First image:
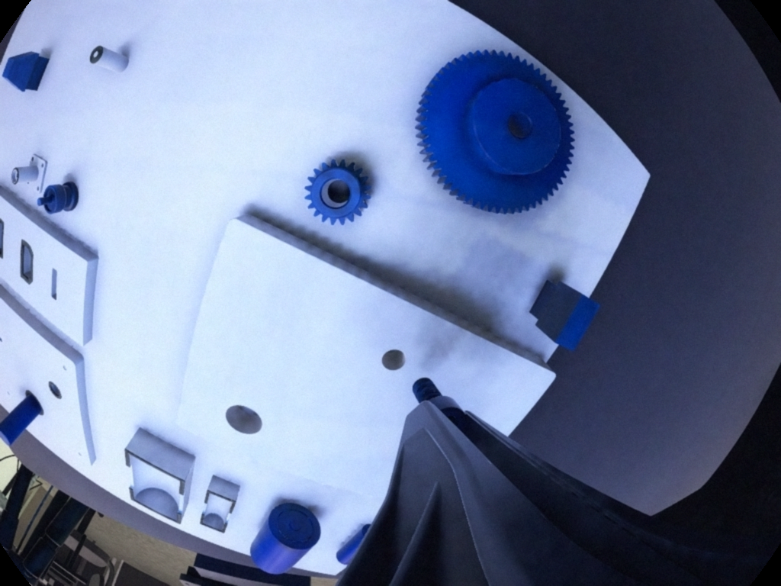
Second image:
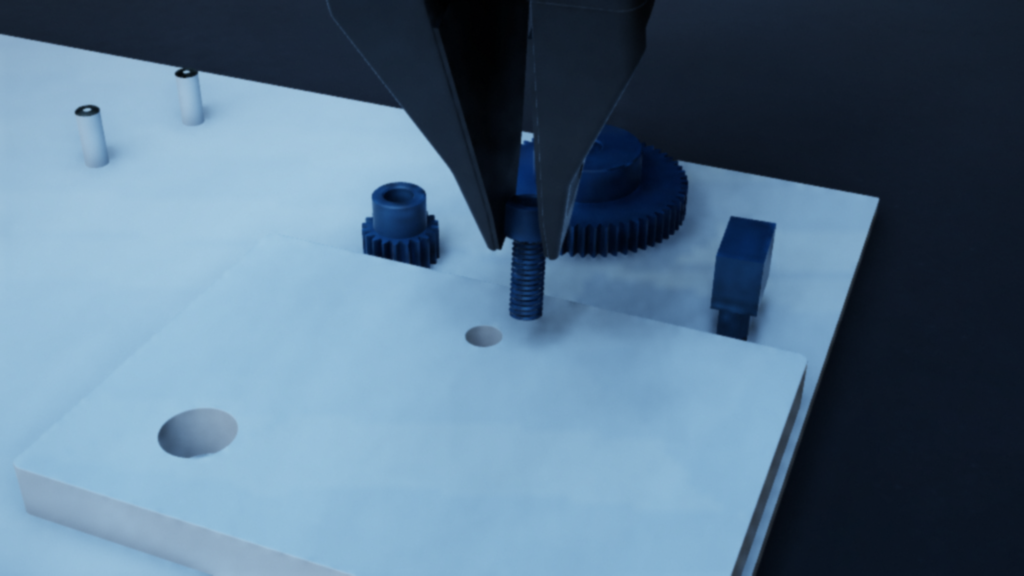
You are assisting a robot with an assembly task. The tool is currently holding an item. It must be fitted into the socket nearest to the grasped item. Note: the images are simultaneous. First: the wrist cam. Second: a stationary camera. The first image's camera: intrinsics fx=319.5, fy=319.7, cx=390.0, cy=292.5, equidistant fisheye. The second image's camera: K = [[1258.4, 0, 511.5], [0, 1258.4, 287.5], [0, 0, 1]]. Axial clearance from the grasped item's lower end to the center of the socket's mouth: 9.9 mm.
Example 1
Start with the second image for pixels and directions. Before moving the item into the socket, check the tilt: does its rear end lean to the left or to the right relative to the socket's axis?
Right
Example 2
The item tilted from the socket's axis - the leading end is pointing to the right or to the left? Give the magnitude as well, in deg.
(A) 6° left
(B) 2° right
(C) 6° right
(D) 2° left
D
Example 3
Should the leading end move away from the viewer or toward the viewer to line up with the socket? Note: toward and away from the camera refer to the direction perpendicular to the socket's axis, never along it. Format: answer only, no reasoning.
Away
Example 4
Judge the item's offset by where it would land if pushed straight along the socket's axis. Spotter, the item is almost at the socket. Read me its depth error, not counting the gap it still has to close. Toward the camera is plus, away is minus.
+5.1 mm
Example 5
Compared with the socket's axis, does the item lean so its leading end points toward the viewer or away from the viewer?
Toward
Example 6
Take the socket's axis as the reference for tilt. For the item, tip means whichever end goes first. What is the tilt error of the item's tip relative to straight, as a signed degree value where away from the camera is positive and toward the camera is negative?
-12°
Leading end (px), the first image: (422, 386)
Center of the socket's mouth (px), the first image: (394, 360)
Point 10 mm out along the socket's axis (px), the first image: (397, 375)
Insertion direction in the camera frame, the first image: [-0.10, -0.34, 0.94]
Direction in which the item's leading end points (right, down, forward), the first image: [-0.16, -0.14, 0.98]
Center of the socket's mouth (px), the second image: (483, 335)
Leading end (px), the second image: (525, 314)
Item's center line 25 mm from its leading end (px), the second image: (531, 214)
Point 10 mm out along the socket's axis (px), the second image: (483, 301)
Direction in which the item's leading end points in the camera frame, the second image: [-0.05, 0.93, 0.36]
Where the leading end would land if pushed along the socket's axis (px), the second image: (525, 347)
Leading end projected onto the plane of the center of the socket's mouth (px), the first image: (417, 372)
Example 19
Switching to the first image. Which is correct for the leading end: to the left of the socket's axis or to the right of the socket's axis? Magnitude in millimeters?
Right, 7.7 mm
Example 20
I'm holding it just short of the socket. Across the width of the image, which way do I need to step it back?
To the left.
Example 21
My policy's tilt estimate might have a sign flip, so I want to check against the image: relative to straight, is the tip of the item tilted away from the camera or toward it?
The tip is tilted away from the camera.
